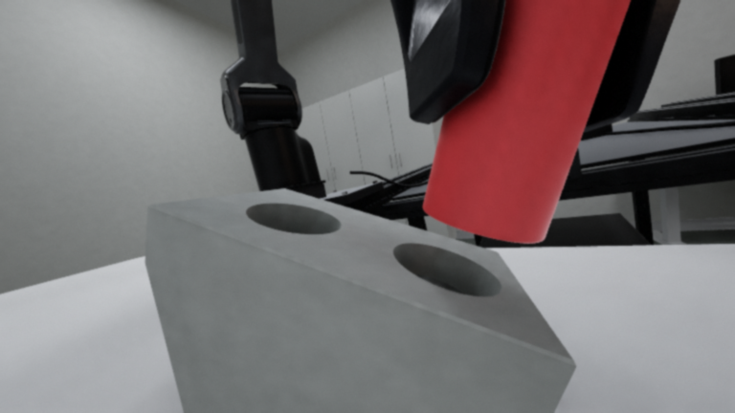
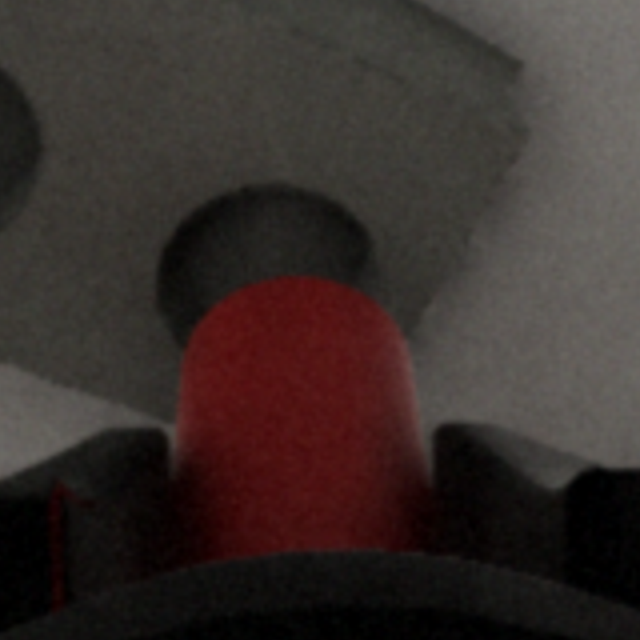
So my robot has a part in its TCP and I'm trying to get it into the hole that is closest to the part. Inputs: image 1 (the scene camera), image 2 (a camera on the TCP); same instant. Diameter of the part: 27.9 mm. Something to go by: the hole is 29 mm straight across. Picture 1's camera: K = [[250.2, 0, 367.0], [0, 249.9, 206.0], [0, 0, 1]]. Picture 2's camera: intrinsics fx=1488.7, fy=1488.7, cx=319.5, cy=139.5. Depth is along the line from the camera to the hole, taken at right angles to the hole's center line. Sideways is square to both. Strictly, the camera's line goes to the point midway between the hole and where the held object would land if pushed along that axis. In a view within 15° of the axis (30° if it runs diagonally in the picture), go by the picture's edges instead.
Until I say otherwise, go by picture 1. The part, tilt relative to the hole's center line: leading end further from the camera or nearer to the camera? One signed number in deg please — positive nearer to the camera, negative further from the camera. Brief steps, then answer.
Leading end at x=477, y=221
30 mm back along its center line: x=515, y=93
If it were straight, that would be at x=520, y=95
The difference has a component of 2.3 px nearer to the camera
At about 1.51 px/mm, that's 2.3 / 1.51 = 1.5 mm
Its rear end leans asin(1.5 / 30) = 3° that way, so its leading end points further from the camera
=> -3

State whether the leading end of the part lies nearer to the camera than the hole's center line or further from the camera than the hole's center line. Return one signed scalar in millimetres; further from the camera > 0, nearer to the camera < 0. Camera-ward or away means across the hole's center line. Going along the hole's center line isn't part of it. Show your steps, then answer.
Picture 1: leading end at x=477, y=221, hole at x=444, y=265
Picture 2: leading end at x=296, y=373, hole at x=268, y=285
Let g be the gap along the axis, d the offset away from picture 1's camera, and s the offset to the right in picture 1
s ≈ 4.3 mm
In picture 1 it looks 13.0 mm out along the axis: 0.94 g + 0.33 d - 0.01 s = 13.0
In picture 2 it looks 10.9 mm out along the axis: 0.5 g - 0.65 d + 0.57 s = 10.9
Solving: g = 14.5 mm, d = -1.8 mm
=> -1.8

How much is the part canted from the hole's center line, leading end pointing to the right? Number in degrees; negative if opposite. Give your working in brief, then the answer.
Leading end at x=477, y=221
30 mm back along its center line: x=515, y=93
If it were straight, that would be at x=520, y=95
The difference has a component of 6.2 px to the left
At about 5.0 px/mm, that's 6.2 / 5.0 = 1.2 mm
Its rear end leans asin(1.2 / 30) = 2° that way, so its leading end points to the right
=> 2
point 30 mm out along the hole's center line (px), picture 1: x=479, y=156
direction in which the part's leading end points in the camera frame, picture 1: [-0.17, 0.96, 0.24]
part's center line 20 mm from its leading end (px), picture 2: x=300, y=476
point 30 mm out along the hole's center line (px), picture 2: x=286, y=420
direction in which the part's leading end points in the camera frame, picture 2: [-0.03, -0.42, 0.91]
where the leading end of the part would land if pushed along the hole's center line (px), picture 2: x=287, y=312
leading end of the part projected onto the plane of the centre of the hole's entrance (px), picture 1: x=460, y=273
